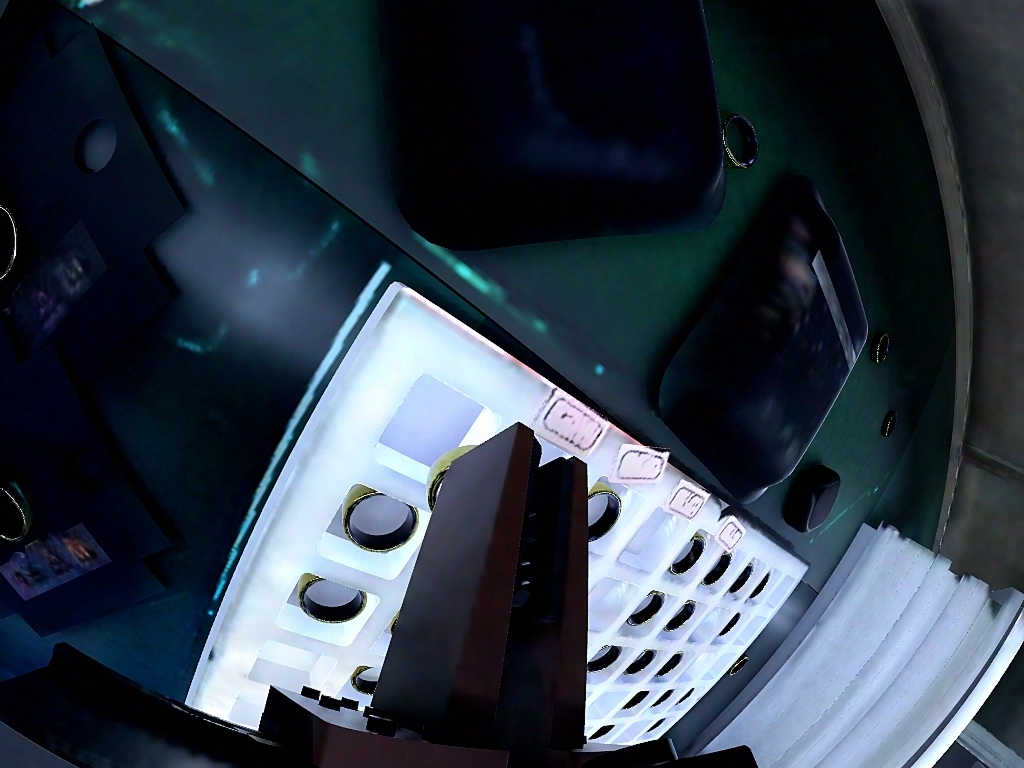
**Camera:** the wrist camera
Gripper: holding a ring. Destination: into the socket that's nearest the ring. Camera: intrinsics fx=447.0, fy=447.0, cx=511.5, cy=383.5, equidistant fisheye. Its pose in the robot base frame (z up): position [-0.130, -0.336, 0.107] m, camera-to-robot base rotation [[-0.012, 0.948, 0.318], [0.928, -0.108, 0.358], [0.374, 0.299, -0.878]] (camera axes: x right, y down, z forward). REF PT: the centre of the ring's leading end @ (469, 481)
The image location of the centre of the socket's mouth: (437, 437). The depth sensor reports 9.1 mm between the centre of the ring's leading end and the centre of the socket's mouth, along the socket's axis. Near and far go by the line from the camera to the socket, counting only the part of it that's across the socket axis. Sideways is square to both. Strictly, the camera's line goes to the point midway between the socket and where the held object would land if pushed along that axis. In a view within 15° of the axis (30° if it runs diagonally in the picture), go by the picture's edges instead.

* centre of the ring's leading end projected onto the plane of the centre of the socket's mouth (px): (460, 465)
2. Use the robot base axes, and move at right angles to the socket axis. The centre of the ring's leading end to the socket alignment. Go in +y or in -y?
-y
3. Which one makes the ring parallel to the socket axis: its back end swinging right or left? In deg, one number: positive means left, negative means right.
-10
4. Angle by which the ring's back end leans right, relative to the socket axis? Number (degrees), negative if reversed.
-10
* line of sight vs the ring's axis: 37°
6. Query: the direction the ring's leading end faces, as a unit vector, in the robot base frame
[-0.09, 0.15, -0.98]
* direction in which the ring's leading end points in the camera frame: [-0.23, -0.40, 0.89]
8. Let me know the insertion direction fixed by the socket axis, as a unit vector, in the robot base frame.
[0.00, 0.00, -1.00]
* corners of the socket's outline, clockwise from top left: (422, 370), (503, 417), (451, 494), (369, 457)
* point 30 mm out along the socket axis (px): (470, 494)
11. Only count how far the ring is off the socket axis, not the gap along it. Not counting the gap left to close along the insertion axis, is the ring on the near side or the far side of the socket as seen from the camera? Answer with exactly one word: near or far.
far
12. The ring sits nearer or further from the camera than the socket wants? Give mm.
Further, 11 mm.
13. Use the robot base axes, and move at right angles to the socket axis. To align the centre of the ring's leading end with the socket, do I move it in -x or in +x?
-x
